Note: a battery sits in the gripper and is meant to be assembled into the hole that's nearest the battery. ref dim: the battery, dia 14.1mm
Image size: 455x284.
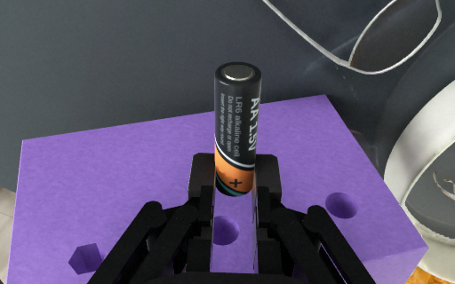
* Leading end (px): [234, 186]
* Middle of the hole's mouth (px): [222, 230]
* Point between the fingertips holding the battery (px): [234, 163]
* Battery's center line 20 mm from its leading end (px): [235, 144]
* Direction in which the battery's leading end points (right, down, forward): [-0.02, 0.77, 0.64]
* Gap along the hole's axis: 33.7 mm
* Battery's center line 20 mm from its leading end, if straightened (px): [236, 148]
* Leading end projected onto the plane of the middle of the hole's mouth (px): [231, 236]
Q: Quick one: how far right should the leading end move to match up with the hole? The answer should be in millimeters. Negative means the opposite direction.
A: -4.0
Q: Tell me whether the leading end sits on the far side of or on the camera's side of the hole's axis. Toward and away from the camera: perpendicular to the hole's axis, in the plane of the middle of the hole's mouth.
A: Camera's side
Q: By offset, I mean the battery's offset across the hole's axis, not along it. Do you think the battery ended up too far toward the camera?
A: Yes
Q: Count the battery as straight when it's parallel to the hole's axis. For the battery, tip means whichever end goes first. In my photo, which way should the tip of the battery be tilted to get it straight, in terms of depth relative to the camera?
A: Away from the camera
